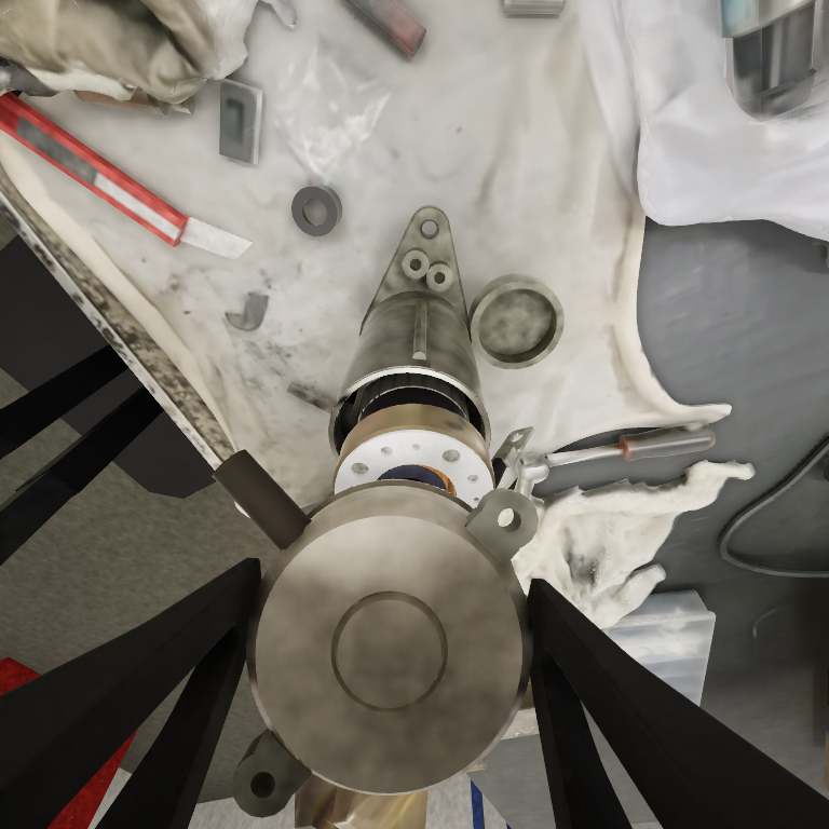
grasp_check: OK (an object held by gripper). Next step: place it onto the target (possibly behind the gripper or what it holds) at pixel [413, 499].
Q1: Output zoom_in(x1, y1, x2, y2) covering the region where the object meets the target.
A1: zoom_in(130, 390, 550, 810)
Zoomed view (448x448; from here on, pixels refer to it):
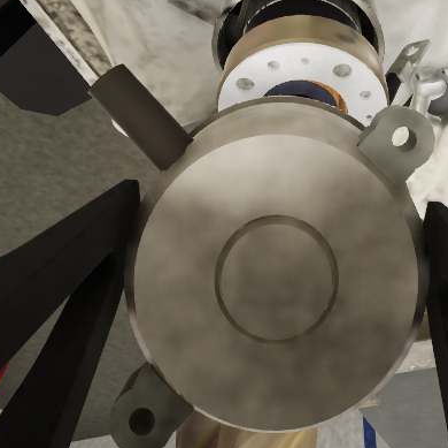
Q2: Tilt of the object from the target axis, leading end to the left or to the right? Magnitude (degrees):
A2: left, 0.5°
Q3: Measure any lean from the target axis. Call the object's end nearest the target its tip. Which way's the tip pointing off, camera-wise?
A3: Away from the camera.
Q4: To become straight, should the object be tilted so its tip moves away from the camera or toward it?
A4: It should be tilted so its tip moves toward the camera.
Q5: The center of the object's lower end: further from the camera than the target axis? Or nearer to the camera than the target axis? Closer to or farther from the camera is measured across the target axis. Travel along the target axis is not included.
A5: further
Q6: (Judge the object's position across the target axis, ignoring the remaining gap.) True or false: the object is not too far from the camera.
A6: False
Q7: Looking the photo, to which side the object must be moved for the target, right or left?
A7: Right
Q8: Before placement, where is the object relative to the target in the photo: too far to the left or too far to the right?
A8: It's too far to the left.
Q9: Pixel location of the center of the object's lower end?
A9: (281,229)
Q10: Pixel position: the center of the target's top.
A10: (302,116)
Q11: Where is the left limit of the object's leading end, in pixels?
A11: (148,221)
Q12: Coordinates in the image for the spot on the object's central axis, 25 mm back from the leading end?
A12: (277,274)
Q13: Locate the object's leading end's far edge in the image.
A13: (272,369)
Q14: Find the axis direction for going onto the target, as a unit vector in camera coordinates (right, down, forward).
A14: [0.03, -0.53, 0.85]
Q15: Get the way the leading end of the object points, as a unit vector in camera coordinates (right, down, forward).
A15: [-0.02, 0.08, 1.00]
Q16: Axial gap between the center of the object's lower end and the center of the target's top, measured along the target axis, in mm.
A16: 31 mm
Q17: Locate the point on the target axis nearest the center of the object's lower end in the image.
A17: (297,204)
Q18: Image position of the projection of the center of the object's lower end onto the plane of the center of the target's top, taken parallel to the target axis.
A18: (288,140)
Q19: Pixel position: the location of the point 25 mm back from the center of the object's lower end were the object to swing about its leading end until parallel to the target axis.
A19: (272,335)
